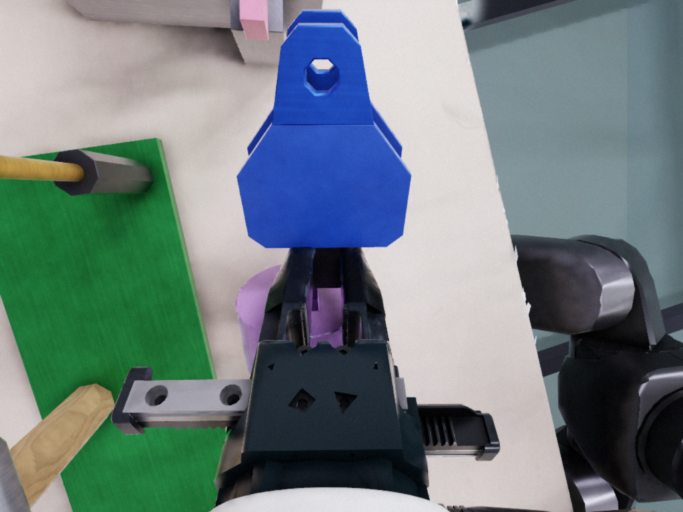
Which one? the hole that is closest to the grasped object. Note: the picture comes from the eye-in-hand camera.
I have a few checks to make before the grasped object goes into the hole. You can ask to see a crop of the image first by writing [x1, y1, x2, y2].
[140, 30, 470, 360]
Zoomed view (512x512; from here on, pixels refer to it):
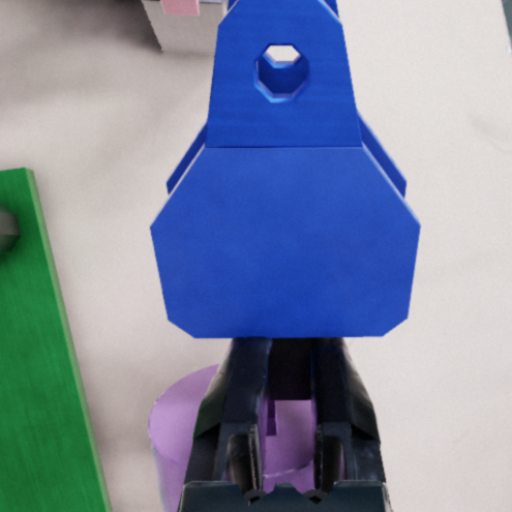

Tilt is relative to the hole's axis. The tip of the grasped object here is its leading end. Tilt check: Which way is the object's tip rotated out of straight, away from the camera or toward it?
The tip is rotated 11° away from the camera.

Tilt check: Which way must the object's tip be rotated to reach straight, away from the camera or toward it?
The tip must be rotated 11° toward the camera.

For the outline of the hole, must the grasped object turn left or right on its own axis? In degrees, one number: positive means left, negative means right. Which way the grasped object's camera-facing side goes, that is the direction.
-5

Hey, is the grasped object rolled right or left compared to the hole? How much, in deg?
left, 5°

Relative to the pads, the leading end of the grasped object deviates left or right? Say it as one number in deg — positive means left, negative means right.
0

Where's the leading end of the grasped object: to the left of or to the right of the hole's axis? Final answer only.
right

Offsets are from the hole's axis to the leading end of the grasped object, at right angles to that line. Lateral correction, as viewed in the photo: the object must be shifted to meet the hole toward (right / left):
Left

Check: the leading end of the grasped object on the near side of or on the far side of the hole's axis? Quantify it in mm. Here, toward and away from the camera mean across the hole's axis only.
far side, 0.2 mm

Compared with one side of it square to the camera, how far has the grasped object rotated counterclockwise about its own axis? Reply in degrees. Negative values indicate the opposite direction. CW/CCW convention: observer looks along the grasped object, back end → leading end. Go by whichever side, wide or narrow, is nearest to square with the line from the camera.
-1

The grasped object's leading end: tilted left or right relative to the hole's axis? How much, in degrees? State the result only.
right, 1°

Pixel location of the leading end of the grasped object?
x=290, y=372

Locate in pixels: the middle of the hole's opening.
x=251, y=409

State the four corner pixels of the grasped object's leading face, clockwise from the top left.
x=271, y=346, x=310, y=345, x=311, y=400, x=269, y=401

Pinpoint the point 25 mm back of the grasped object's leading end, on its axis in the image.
x=289, y=304

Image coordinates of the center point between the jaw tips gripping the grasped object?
x=289, y=318

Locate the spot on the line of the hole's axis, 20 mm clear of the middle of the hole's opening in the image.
x=247, y=353

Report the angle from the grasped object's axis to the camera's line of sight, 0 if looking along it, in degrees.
47°

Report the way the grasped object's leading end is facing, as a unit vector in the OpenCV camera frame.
[-0.01, 0.75, 0.66]

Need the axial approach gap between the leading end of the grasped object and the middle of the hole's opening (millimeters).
12.8 mm

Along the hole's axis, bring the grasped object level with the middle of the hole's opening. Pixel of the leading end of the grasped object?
x=291, y=407

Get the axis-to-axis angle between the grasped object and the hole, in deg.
11°
